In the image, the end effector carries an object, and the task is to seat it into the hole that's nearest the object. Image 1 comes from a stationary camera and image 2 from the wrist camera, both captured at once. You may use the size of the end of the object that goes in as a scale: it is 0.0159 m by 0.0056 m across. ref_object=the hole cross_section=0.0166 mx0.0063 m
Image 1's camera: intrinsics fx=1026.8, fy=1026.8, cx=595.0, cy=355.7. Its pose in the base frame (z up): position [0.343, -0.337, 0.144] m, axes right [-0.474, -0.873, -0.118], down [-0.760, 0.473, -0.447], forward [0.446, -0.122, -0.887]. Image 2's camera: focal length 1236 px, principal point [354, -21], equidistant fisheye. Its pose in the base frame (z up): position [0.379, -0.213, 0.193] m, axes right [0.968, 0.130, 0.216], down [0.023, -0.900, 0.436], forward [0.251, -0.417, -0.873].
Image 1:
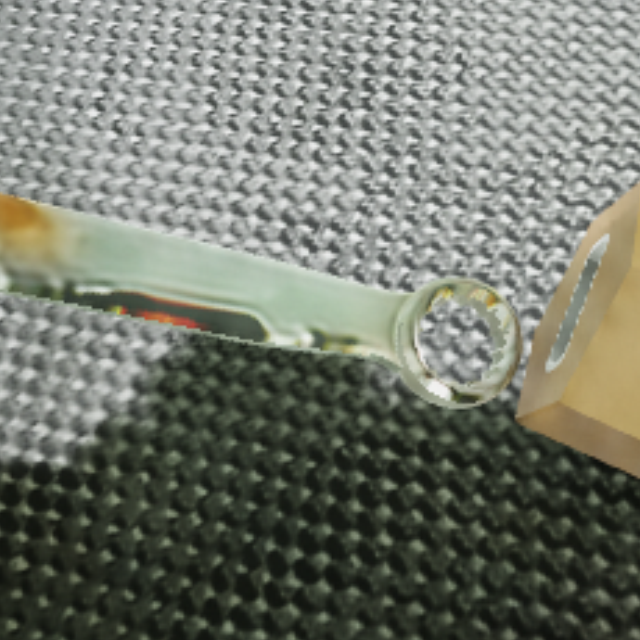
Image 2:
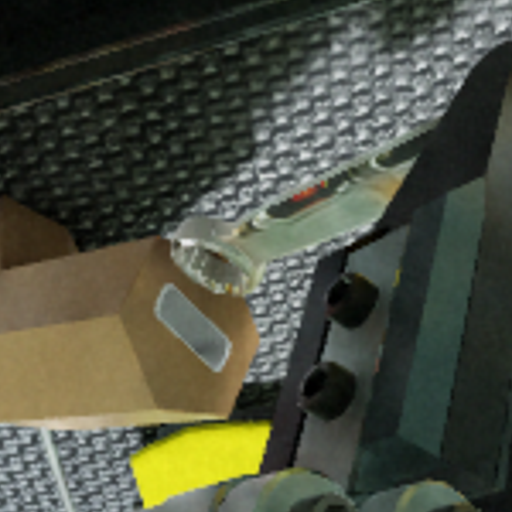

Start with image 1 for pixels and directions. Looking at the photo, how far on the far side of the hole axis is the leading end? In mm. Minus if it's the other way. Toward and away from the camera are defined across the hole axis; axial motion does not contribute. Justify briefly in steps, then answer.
Image 1: leading end at [517, 357], hole at [577, 302]
Image 2: leading end at [193, 266], hole at [193, 328]
Let g be the gap along the axis, d the offset away from image 1's camera, and s the offset downward in image 1
s ≈ 9.3 mm
In image 1 it looks 3.7 mm out along the axis: 0.97 g + 0.22 d - 0.01 s = 3.7
In image 2 it looks -10.3 mm across the axis (down is positive): -0.46 d - 0.89 s = -10.3
Solving: g = 2.9 mm, d = 4.4 mm
Answer: 4.4
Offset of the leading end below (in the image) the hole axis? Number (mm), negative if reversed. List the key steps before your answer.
Leading end at [517, 357], hole at [577, 302]
Gap along the axis ≈ 2.8 mm
Pushed straight in, it lands at [537, 366]
Its miss has a component of 75.5 px down in the image
Scale that way ≈ 8.13 px/mm
Offset = 75.5 / 8.13 = 9.3 mm
Answer: 9.3
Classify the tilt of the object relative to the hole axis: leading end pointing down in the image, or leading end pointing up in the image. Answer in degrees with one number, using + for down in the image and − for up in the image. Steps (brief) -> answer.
Leading end at [517, 357]
50 mm back along its center line: [79, 248]
If it were straight, that would be at [118, 171]
The difference has a component of 79.5 px down in the image
At about 9.27 px/mm, that's 79.5 / 9.27 = 8.6 mm
Its tail end leans asin(8.6 / 50) = 10° that way, so its leading end points up in the image
Answer: -10
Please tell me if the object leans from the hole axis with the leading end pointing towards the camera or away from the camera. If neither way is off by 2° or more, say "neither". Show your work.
If it were straight, the object would be seen about 79° from end-on
It's seen about 70° from end-on
Its tail end leans 79 - 70 = 9° towards the camera, so its leading end points away from the camera
Answer: away
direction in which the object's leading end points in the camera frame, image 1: [0.88, 0.23, 0.42]
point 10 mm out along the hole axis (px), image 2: [236, 321]
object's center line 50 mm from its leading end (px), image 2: [380, 192]
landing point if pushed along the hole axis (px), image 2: [182, 268]
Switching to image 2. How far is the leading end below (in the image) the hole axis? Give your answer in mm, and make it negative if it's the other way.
-10.3
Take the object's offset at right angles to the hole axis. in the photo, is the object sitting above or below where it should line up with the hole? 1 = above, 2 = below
1
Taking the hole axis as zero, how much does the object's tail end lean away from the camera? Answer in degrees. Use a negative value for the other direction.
-13
